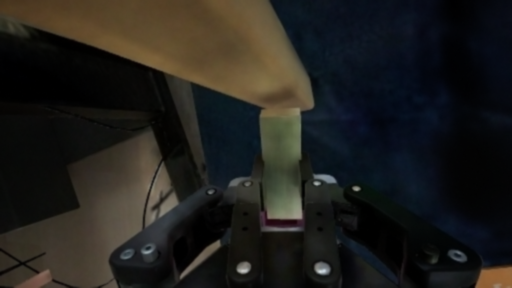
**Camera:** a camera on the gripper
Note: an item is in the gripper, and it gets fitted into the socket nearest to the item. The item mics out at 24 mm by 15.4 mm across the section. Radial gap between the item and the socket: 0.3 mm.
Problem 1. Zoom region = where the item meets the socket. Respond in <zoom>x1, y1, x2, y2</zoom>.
<zoom>200, 80, 370, 250</zoom>
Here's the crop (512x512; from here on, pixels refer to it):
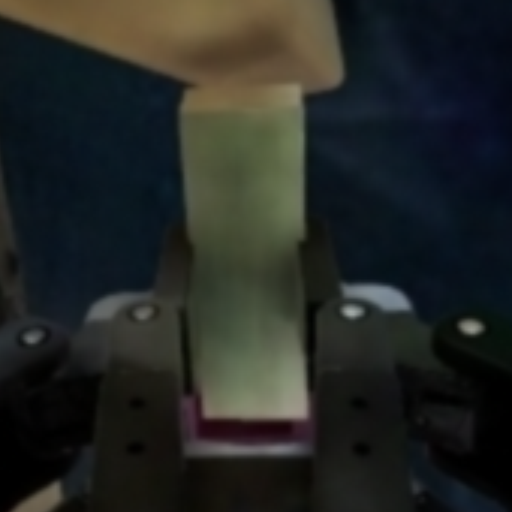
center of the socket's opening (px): [244, 414]
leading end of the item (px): [255, 398]
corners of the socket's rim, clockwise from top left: [194, 395], [291, 390], [299, 434], [195, 439]
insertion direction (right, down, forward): [0.08, 0.91, 0.42]
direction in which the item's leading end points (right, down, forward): [0.08, 0.91, 0.41]
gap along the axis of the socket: 6.9 mm
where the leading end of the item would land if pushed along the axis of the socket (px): [256, 421]
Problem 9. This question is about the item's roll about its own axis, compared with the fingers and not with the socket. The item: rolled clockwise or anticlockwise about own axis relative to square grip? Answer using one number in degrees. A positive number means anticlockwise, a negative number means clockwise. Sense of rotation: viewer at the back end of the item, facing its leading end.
-1.9
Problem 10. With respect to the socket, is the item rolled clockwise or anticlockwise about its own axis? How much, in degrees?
5.4° clockwise
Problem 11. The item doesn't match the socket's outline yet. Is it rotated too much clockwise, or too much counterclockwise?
It's rotated too much clockwise.
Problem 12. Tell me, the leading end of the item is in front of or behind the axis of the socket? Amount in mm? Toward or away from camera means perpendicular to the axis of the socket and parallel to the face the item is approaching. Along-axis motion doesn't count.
2.8 mm in front
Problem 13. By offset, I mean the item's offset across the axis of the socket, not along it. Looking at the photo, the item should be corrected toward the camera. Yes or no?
No
